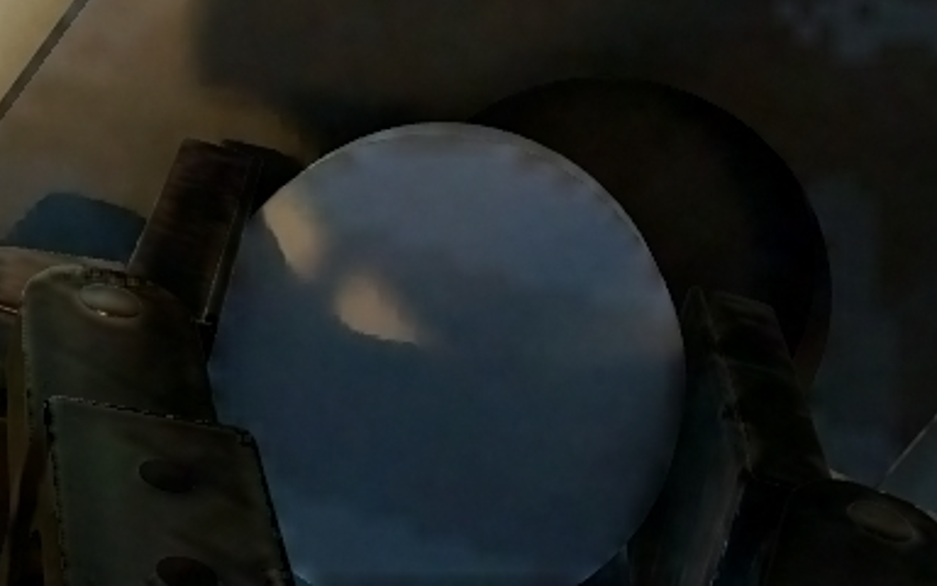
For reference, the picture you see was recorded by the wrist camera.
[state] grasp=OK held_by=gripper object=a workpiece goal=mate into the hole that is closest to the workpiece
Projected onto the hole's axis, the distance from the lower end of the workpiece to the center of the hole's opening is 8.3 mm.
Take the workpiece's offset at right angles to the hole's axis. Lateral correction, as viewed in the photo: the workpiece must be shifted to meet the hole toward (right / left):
Right
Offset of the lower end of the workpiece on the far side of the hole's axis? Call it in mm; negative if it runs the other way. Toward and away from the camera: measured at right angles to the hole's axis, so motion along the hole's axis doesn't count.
1.0
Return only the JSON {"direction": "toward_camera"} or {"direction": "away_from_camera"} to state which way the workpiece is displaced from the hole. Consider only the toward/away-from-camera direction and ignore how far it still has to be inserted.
{"direction": "away_from_camera"}
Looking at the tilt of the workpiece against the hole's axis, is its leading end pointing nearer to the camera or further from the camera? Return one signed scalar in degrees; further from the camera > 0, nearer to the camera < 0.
9.4
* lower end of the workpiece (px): (444, 348)
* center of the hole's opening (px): (601, 298)
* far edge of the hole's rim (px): (618, 512)
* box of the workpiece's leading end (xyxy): [221, 123, 672, 572]
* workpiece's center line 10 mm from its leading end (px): (439, 367)
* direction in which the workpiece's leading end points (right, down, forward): [0.12, 0.00, 0.99]
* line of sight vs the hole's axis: 17.4°
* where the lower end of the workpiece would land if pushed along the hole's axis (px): (445, 319)
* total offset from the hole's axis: 14.2 mm
